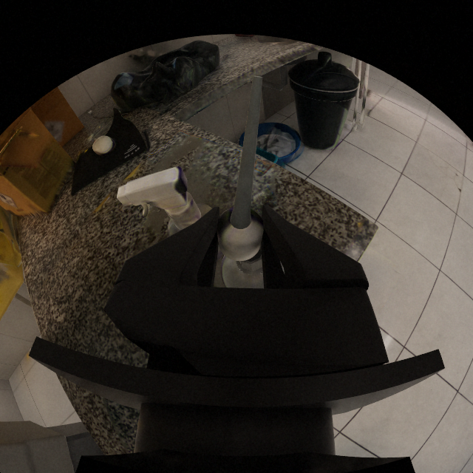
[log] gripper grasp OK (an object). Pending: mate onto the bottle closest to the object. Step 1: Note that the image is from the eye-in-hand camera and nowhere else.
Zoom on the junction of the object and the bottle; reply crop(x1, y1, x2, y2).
crop(140, 140, 320, 320)
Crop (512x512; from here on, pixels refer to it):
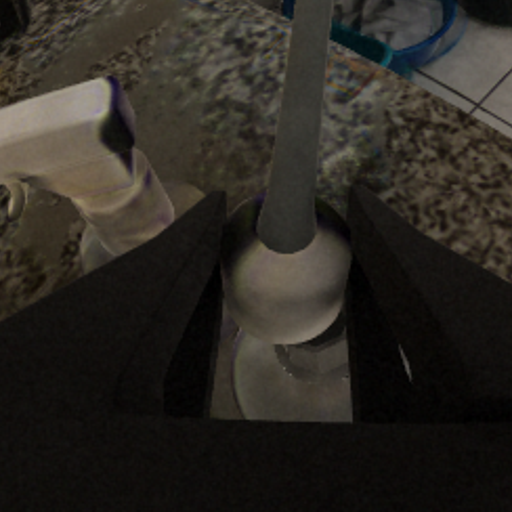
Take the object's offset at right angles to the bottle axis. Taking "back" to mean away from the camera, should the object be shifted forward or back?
back
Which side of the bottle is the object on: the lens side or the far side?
the lens side
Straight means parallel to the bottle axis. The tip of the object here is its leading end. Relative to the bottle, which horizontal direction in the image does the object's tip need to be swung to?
Right
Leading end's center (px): (283, 289)
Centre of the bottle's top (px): (314, 312)
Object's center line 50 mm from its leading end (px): (291, 126)
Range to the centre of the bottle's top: 15.2 cm
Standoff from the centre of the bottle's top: 16.9 mm
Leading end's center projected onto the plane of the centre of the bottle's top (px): (294, 321)
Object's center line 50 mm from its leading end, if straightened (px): (231, 135)
